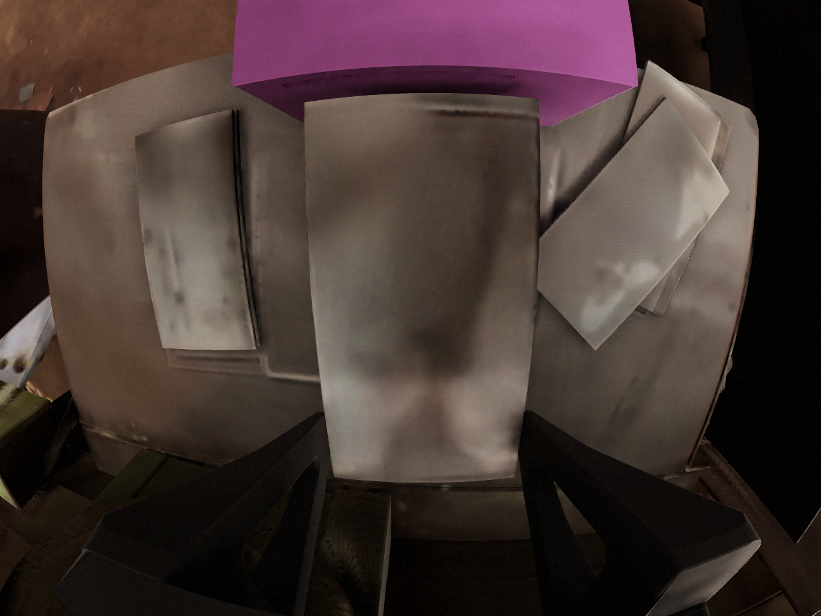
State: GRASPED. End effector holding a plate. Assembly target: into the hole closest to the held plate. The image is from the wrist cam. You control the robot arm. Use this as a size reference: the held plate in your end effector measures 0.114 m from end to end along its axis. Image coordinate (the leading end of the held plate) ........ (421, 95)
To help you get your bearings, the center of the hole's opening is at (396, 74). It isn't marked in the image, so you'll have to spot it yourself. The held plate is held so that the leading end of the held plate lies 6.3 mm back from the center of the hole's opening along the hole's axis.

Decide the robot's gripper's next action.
Shift the plate 6 mm to the left and 1 mm further from the camera. Then push it straight in.
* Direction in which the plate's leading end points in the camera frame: [-0.02, -0.96, -0.27]
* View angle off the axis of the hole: 72 deg
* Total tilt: 1 deg
